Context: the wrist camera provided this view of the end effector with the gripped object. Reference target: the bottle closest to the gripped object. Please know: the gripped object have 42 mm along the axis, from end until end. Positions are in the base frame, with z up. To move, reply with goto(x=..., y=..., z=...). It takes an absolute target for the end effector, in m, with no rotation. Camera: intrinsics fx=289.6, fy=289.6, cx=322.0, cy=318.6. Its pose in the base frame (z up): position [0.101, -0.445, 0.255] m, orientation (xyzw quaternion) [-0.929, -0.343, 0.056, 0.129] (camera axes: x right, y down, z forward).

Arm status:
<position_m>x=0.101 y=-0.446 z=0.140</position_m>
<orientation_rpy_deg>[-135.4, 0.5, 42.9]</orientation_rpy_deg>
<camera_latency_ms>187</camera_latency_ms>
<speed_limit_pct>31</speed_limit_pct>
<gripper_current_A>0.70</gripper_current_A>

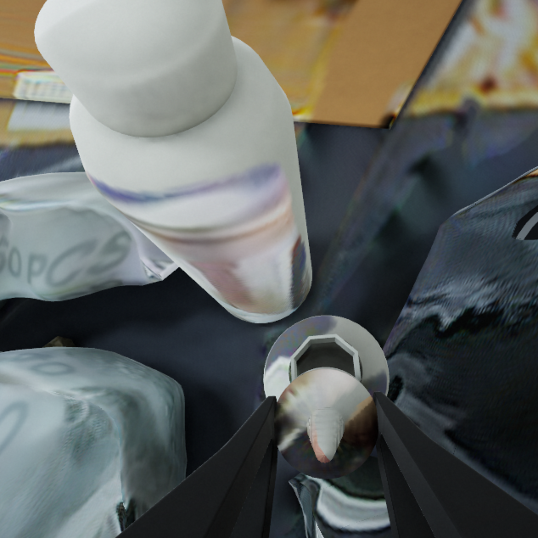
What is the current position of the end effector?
x=0.101 y=-0.446 z=0.140
